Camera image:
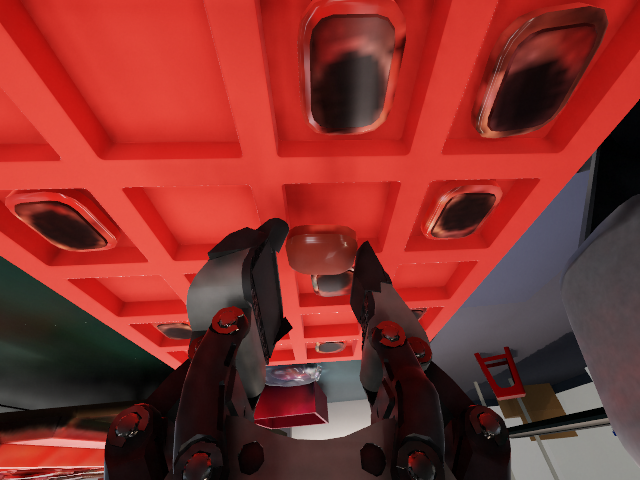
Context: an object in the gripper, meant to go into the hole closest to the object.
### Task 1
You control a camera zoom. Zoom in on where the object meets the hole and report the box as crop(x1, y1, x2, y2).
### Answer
crop(120, 100, 450, 430)
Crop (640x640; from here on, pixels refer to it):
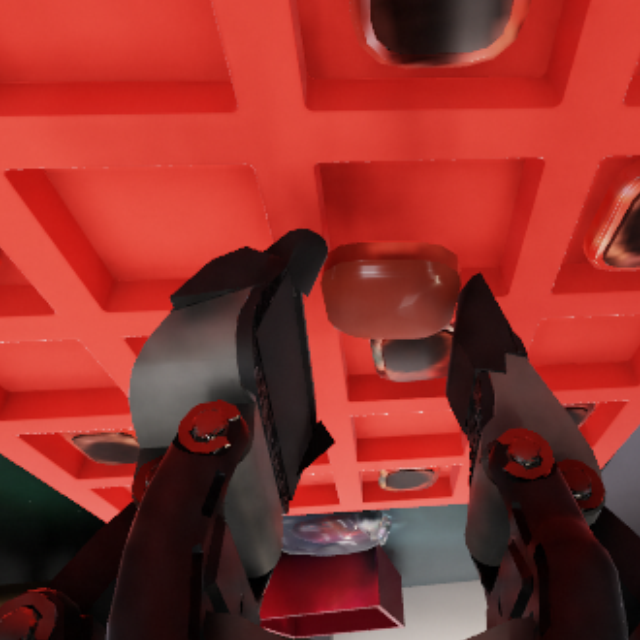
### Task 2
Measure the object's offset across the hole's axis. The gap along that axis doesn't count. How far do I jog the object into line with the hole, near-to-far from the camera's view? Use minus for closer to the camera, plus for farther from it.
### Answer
-3.9 mm
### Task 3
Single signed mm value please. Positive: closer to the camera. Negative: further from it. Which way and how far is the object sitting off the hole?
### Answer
-3.9
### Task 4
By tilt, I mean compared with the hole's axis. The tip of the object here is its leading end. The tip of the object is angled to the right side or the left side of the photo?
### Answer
It is angled to the right side.
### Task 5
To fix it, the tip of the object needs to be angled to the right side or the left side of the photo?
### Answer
It needs to be angled to the left side.
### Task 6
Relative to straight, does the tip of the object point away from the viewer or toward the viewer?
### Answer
toward
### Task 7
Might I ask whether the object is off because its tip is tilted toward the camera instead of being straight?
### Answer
Yes
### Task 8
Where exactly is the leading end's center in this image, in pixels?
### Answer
(390, 278)
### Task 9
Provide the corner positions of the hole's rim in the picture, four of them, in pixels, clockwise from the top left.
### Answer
(313, 163), (551, 153), (508, 296), (331, 306)
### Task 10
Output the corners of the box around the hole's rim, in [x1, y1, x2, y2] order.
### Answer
[313, 153, 551, 306]
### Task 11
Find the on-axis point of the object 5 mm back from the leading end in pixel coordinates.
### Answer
(390, 295)
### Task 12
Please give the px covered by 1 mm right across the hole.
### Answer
3.9
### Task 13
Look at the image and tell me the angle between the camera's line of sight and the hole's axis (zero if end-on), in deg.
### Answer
48.0
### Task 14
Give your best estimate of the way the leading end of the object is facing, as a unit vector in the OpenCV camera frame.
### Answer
[0.00, -0.86, 0.51]
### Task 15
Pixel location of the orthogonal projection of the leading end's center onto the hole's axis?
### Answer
(429, 263)
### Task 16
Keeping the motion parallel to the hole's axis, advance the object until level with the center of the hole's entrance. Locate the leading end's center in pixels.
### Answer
(388, 255)
